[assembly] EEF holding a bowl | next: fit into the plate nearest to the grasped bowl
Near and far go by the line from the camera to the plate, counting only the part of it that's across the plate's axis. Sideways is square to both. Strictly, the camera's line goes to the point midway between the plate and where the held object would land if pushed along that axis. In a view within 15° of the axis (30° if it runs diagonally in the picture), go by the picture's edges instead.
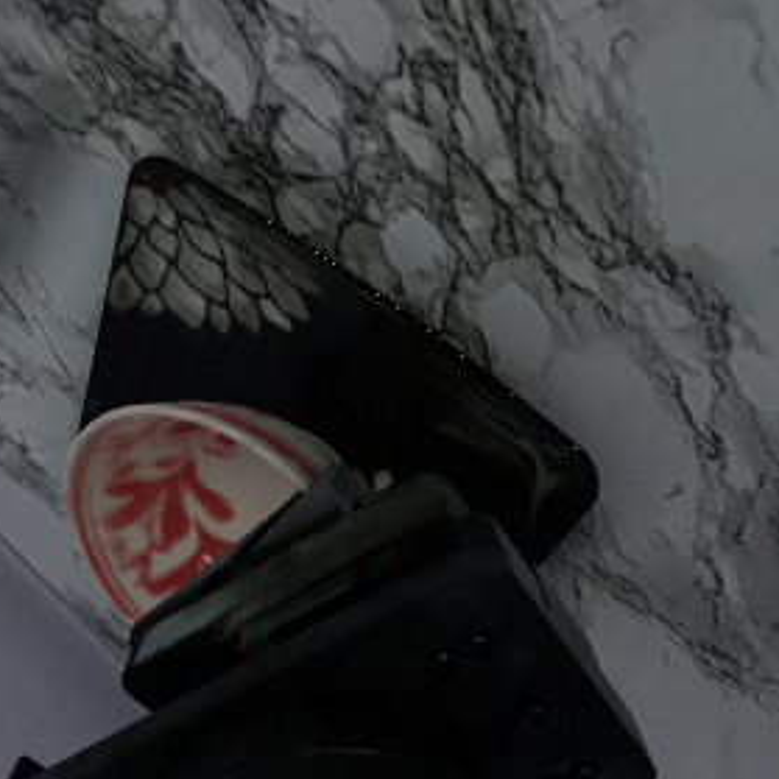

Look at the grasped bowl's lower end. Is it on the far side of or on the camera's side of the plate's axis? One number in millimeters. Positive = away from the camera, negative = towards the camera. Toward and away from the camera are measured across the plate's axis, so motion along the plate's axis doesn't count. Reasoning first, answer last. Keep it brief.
Leading end at (298, 481), plate at (277, 494)
Gap along the axis ≈ 4.2 mm
Pushed straight in, it lands at (304, 476)
Its miss has a component of 31.7 px towards the camera
Scale that way ≈ 1.78 px/mm
Offset = 31.7 / 1.78 = 17.8 mm
Answer: -17.8
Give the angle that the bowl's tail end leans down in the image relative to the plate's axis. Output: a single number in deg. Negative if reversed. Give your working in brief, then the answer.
Leading end at (298, 481)
30 mm back along its center line: (255, 525)
If it were straight, that would be at (253, 522)
The difference has a component of 3.3 px down in the image
At about 2.86 px/mm, that's 3.3 / 2.86 = 1.2 mm
Its tail end leans asin(1.2 / 30) = 2° that way, so its leading end points up in the image
Answer: 2
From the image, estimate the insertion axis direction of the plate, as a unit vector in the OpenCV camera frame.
[0.41, -0.46, 0.79]
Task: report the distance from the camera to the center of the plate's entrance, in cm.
28.6 cm
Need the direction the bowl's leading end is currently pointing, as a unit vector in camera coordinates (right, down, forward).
[0.39, -0.50, 0.78]
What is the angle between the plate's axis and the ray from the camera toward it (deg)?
47
